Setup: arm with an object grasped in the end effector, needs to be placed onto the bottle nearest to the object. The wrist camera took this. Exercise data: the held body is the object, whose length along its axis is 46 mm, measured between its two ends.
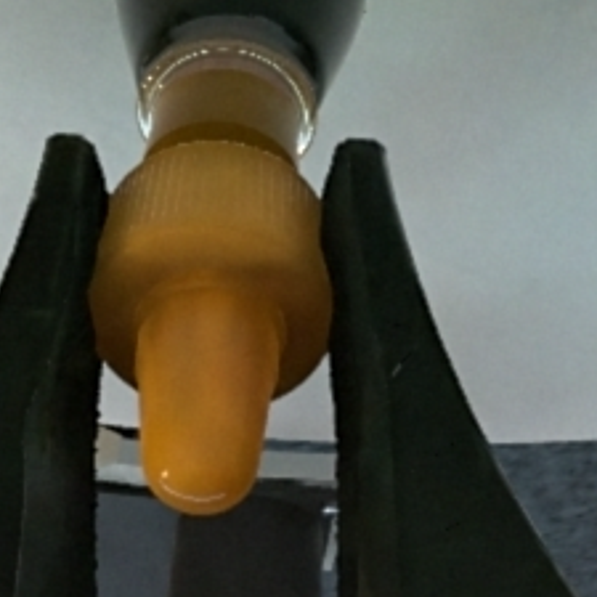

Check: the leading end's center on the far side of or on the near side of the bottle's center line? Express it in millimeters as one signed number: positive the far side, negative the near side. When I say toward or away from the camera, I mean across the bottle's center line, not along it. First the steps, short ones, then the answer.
Leading end at (215, 239), bottle at (219, 186)
Gap along the axis ≈ 18.7 mm
Pushed straight on, it lands at (224, 156)
Its miss has a component of 31.1 px to the near side
Scale that way ≈ 5.06 px/mm
Offset = 31.1 / 5.06 = 6.1 mm
=> -6.1

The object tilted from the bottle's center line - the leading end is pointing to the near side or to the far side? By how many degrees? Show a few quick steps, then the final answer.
If it were straight, the object would be seen about 43° from end-on
It's seen about 33° from end-on
Its rear end leans 43 - 33 = 10° to the near side, so its leading end points to the far side
=> 10 deg to the far side

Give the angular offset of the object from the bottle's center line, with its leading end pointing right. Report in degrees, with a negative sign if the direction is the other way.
-1

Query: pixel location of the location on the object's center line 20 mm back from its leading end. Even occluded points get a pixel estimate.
(209, 331)

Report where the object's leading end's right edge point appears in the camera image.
(329, 248)

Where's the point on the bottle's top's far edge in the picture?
(213, 245)

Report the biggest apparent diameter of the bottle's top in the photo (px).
164

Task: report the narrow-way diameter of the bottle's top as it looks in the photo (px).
125

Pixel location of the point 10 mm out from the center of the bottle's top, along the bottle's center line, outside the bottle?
(214, 229)

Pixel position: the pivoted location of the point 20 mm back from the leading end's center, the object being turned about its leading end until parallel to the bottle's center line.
(205, 350)
